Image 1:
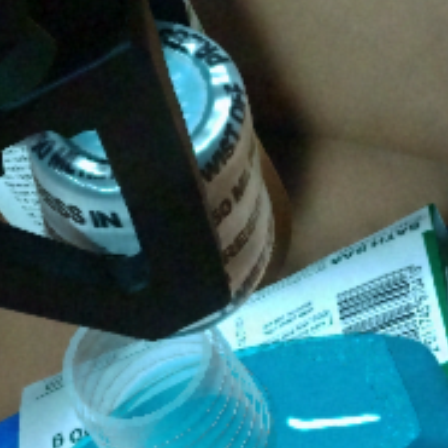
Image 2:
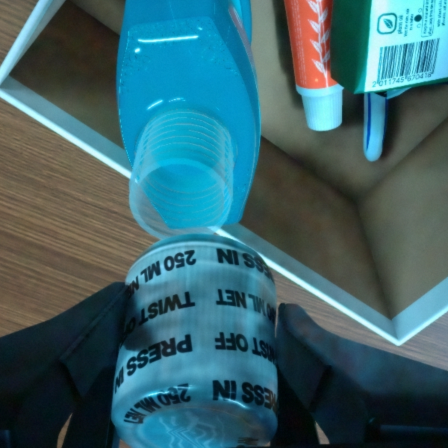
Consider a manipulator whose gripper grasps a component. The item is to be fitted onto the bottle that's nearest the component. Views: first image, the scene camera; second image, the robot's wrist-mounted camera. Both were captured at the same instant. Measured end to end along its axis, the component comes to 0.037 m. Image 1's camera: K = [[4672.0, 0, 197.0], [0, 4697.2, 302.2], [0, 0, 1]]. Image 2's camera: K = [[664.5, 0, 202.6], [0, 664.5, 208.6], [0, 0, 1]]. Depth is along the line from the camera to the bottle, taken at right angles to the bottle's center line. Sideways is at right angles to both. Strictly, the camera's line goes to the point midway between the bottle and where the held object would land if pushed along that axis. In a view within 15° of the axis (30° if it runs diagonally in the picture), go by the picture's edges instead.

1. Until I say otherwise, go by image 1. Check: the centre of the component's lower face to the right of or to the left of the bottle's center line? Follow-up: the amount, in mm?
11.6 mm right

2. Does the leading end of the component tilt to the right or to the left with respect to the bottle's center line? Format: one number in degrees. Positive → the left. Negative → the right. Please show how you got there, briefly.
Leading end at x=164, y=256
10 mm back along its center line: x=156, y=214
If it were straight, that would be at x=140, y=219
The difference has a component of 15.6 px to the right
At about 7.0 px/mm, that's 15.6 / 7.0 = 2.2 mm
Its tail end leans asin(2.2 / 10) = 13° that way, so its leading end points to the left
So: 13
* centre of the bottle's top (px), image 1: x=136, y=357
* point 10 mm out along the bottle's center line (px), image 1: x=112, y=322
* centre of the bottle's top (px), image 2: x=179, y=202
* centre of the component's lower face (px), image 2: x=200, y=275
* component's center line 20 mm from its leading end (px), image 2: x=197, y=355
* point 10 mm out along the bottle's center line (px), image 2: x=177, y=227
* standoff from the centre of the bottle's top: 13.6 mm
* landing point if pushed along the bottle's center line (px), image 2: x=202, y=239
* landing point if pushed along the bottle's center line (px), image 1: x=196, y=304
